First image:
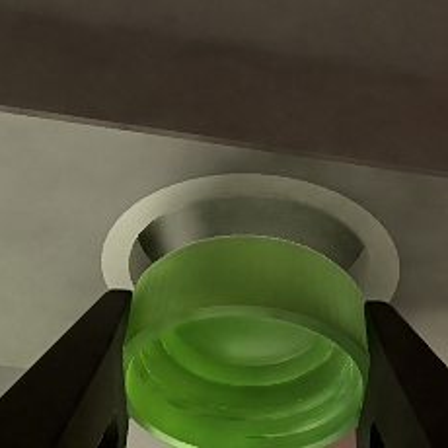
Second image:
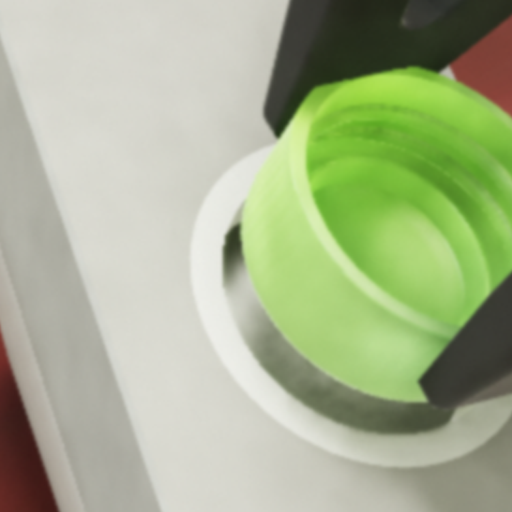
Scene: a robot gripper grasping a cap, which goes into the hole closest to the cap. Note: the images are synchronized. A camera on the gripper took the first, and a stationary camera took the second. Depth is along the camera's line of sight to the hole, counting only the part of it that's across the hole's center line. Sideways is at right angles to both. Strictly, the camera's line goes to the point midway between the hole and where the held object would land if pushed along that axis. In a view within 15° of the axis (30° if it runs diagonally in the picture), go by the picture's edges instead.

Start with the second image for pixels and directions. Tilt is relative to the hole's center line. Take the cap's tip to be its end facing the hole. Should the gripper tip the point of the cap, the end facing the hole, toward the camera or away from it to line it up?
Away from it
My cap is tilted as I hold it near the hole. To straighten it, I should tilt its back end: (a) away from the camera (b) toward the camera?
b
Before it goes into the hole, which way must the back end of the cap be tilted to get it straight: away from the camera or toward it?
The back end must be tilted 4° toward the camera.
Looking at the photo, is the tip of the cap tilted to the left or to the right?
To the left.
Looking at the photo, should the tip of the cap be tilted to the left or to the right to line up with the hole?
To the right.
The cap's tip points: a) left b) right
a
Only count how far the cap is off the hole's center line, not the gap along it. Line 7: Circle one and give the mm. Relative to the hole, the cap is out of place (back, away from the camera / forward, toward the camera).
Forward, toward the camera, 1.4 mm
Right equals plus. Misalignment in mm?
-0.9 mm
